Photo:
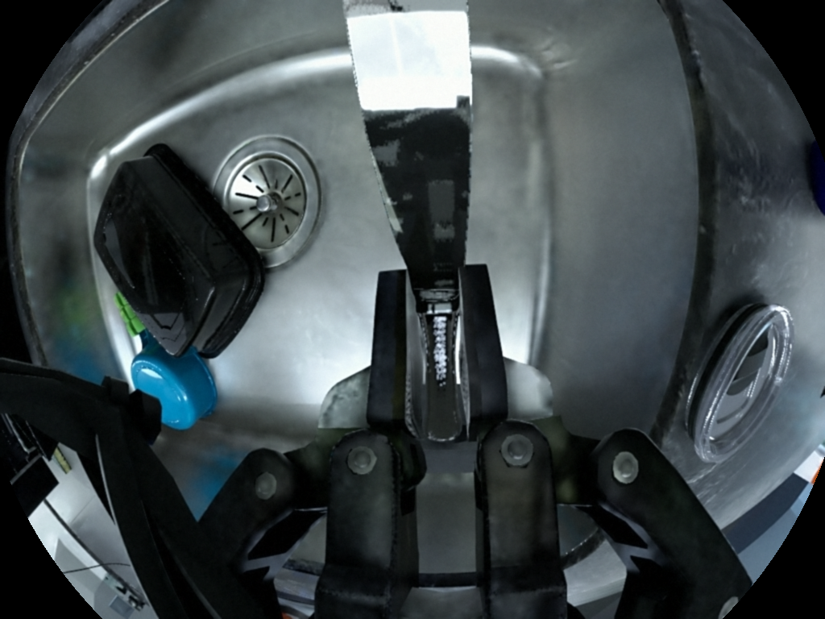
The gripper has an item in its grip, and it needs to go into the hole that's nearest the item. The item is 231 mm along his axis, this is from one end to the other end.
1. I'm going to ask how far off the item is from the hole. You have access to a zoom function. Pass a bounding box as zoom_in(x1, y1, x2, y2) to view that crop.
zoom_in(380, 360, 490, 470)
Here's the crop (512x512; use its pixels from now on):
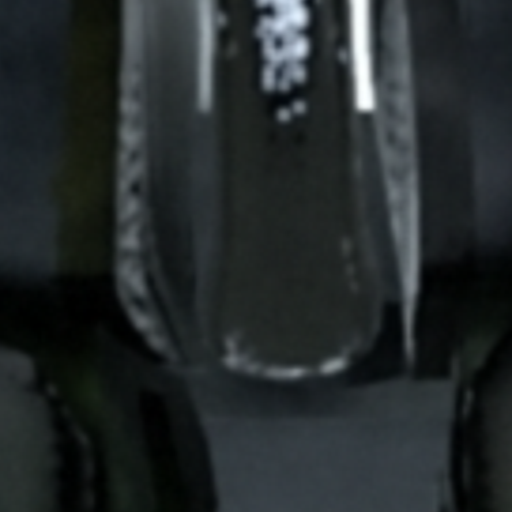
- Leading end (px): [290, 349]
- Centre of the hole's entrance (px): [334, 341]
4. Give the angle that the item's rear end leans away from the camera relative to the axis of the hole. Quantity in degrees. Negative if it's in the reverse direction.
-2.4
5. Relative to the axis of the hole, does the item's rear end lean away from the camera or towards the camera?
Towards
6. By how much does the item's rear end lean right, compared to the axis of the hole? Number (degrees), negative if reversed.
-1.1
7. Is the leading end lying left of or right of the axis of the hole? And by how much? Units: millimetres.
5.4 mm left
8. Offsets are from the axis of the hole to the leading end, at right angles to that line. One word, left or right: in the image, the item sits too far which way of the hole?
left
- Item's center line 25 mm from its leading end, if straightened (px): [294, 269]
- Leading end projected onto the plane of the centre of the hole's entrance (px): [289, 369]
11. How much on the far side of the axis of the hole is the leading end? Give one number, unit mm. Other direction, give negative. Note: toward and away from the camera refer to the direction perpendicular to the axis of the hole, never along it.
-4.4
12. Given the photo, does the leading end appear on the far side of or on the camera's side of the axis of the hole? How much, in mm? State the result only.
4.4 mm to the camera's side
